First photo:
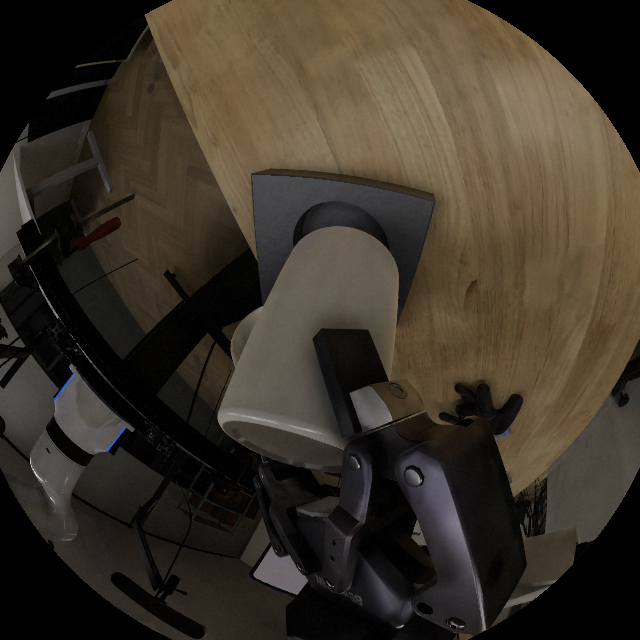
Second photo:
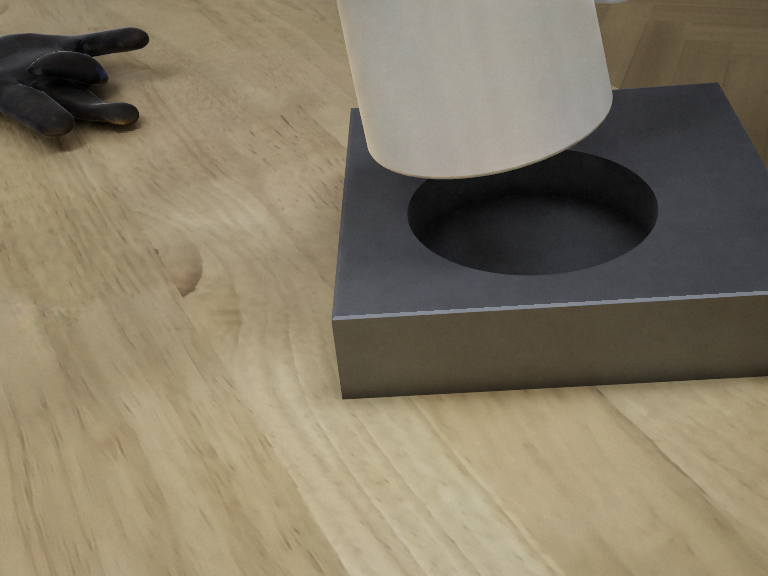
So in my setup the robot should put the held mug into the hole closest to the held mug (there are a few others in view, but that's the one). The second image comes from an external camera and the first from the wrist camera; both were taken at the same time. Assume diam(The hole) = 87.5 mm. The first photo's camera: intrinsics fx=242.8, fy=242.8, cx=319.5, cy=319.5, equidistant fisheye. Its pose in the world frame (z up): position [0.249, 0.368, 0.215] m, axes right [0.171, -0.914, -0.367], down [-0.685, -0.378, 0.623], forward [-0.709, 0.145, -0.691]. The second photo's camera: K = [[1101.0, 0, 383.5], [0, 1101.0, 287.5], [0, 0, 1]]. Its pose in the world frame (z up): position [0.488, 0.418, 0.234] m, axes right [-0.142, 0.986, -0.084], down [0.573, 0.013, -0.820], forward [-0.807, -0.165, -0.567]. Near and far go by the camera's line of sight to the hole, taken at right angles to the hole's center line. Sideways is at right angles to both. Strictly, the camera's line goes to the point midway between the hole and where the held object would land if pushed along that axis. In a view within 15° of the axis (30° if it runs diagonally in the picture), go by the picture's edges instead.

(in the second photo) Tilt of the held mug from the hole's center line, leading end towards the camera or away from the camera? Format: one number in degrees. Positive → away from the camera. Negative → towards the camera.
-1
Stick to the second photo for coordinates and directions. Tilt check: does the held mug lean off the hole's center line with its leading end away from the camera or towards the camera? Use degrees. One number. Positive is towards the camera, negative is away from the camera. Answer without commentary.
1
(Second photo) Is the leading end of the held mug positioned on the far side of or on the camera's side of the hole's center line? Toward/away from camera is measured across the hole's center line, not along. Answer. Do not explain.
far side
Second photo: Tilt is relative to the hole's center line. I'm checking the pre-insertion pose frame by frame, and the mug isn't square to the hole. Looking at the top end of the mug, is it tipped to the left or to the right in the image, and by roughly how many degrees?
To the left, about 9°
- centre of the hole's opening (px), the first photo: (338, 250)
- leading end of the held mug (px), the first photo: (342, 277)
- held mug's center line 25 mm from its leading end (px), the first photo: (336, 298)
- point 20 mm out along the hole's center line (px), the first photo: (330, 260)
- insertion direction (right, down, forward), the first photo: [0.37, -0.62, 0.69]
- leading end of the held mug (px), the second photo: (488, 119)
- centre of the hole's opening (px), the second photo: (530, 206)
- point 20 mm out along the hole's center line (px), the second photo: (530, 155)
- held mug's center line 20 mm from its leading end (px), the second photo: (476, 65)
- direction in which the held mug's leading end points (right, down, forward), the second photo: [0.23, 0.82, 0.53]
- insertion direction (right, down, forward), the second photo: [0.08, 0.82, 0.57]
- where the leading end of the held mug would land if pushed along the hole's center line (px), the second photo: (490, 201)
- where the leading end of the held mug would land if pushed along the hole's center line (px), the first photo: (353, 259)
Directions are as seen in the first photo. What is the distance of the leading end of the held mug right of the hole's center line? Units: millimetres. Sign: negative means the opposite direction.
14.7
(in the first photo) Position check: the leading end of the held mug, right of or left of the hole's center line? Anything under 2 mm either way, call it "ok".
right
